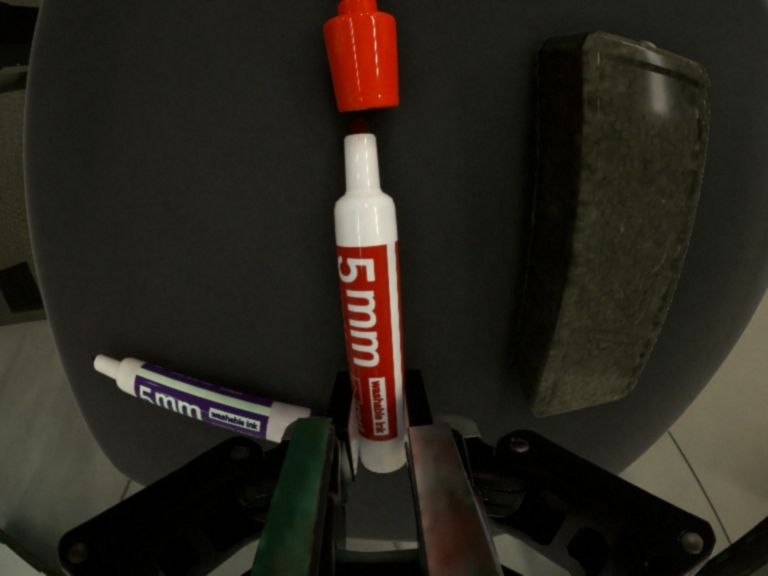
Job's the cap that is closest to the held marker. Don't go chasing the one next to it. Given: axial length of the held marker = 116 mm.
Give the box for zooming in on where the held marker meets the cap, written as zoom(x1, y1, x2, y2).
zoom(280, 90, 420, 230)
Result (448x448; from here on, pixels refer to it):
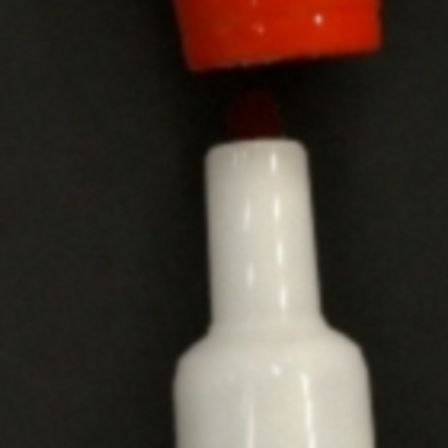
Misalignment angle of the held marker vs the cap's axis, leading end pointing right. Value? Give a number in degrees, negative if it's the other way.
3
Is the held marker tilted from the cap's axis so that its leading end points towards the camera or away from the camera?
away
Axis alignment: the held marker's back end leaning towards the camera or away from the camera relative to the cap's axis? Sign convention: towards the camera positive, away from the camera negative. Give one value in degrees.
12
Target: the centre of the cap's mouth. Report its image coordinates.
(284, 60)
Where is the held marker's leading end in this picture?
(251, 91)
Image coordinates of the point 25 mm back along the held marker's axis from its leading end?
(270, 372)
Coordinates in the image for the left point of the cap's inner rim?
(200, 70)
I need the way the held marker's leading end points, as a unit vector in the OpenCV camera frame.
[-0.06, -0.96, -0.29]
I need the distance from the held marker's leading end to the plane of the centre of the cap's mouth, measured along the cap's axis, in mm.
2.4 mm
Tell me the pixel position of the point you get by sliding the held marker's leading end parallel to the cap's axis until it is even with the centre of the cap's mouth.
(248, 65)
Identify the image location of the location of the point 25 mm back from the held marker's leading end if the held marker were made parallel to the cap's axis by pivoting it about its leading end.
(284, 361)
